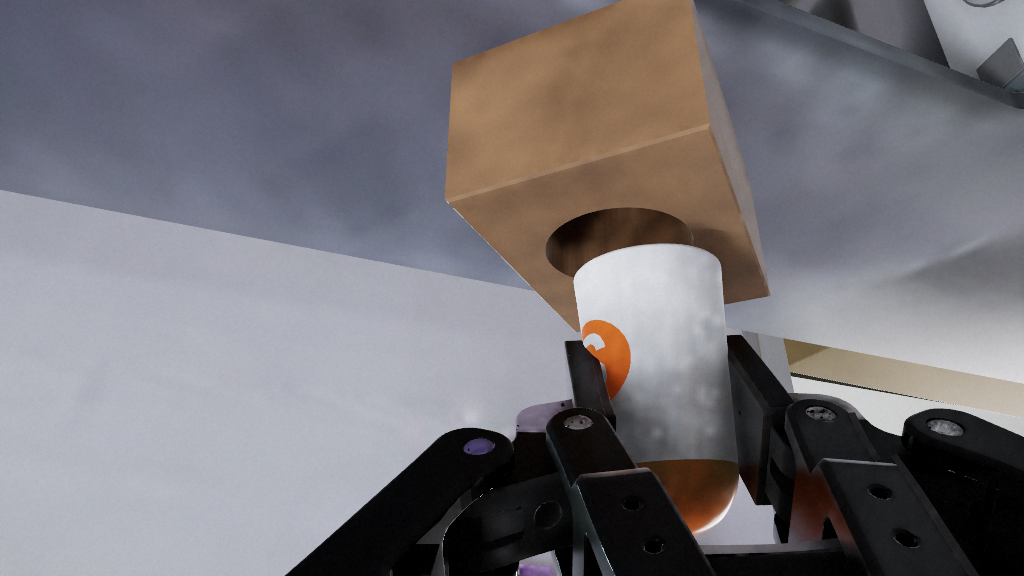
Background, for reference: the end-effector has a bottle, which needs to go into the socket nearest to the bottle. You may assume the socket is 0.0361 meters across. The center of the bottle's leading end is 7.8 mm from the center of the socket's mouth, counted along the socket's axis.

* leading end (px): (645, 273)
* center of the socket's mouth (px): (618, 248)
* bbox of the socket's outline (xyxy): [545, 207, 693, 283]
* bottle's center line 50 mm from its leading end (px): (670, 488)
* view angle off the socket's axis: 59°
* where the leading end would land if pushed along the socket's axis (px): (643, 246)
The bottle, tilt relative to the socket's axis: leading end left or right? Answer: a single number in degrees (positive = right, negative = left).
-1
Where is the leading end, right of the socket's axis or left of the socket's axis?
right
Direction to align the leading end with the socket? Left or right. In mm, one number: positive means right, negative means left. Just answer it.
-6
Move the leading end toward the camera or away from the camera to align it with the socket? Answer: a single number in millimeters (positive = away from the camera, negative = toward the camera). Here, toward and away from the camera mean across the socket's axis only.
0
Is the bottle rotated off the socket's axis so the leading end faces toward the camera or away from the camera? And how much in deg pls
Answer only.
toward, 6°
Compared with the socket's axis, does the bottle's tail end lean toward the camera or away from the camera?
away
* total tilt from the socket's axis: 6°
